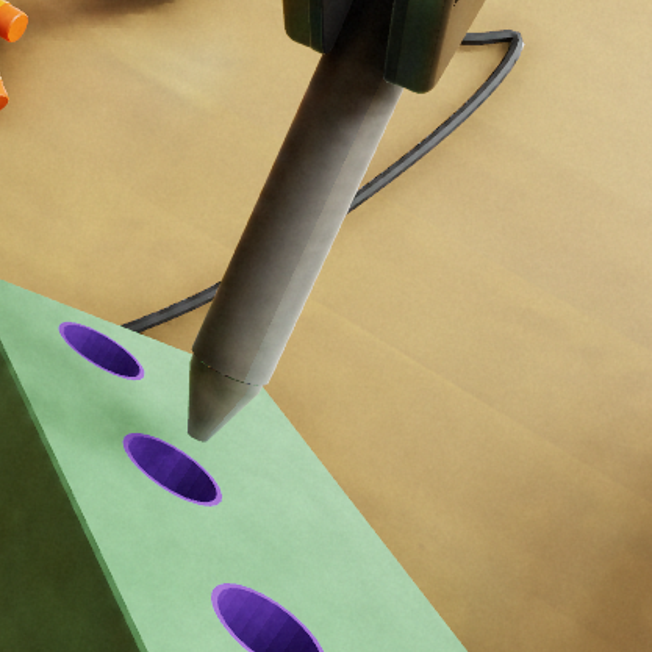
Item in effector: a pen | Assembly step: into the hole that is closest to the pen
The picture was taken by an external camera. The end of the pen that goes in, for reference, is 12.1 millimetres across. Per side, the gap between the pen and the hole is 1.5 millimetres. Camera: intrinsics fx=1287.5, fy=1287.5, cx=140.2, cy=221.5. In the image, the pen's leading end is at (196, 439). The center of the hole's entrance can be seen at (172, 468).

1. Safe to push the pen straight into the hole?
Not yet. Tilt the pen's tail end 8 deg right, pivoting on its leading end. Then push it straight in.

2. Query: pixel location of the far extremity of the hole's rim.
(182, 453)

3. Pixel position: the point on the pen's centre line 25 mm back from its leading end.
(265, 286)

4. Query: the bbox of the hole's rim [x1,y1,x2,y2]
[127, 436, 217, 502]

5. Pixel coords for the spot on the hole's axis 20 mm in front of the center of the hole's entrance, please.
(243, 357)

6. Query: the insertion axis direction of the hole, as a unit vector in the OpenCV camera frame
[-0.50, 0.84, 0.22]

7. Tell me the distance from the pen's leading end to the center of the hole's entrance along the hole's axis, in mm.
6 mm

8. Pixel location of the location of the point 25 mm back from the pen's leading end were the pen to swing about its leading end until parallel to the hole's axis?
(286, 298)

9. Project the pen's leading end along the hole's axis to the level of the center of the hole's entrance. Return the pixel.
(176, 470)
